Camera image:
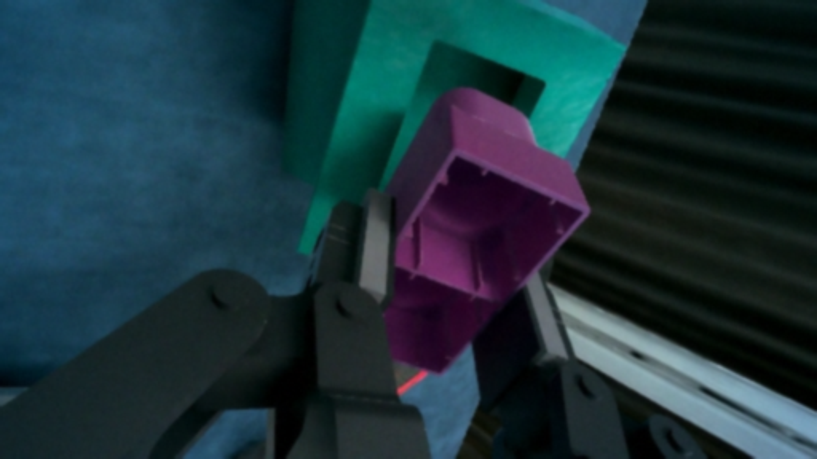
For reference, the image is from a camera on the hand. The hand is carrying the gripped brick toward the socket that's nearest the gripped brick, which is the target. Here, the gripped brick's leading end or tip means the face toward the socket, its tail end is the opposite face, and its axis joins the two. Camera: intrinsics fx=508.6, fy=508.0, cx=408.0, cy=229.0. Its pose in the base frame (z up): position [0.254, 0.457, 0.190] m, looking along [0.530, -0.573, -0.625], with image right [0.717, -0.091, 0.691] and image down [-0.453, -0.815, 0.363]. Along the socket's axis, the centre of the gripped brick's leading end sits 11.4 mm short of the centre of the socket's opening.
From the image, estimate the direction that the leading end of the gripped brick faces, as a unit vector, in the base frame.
[0.71, 0.07, -0.70]
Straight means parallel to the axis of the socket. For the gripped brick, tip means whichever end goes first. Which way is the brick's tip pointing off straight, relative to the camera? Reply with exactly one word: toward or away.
toward
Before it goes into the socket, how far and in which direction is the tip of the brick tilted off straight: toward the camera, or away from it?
7° toward the camera
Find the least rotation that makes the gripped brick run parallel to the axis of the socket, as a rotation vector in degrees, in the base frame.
[-5, 1, -5]
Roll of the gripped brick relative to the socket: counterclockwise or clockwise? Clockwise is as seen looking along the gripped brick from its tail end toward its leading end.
clockwise
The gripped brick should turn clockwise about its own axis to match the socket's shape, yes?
no
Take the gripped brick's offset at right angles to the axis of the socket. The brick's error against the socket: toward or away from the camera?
Away
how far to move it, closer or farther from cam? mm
closer, 1.9 mm
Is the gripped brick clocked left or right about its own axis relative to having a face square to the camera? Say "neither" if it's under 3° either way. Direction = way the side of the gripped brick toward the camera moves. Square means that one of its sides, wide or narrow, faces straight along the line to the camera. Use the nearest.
right
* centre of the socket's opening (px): [446, 164]
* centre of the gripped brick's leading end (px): [440, 187]
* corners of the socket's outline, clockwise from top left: [433, 38], [547, 82], [456, 262], [361, 232]
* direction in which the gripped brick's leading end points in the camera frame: [0.02, -0.63, 0.78]
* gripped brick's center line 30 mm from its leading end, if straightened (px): [445, 247]
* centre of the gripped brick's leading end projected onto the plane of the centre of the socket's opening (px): [439, 170]
